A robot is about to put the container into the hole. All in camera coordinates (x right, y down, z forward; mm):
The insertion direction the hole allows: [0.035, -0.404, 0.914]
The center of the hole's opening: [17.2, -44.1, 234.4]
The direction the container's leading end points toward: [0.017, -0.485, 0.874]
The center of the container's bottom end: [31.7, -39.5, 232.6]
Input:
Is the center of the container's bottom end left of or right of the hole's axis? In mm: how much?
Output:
Right, 14.6 mm
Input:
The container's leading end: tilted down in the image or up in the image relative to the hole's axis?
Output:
Up
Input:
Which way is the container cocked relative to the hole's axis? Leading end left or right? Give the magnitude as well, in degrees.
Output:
Left, 1°
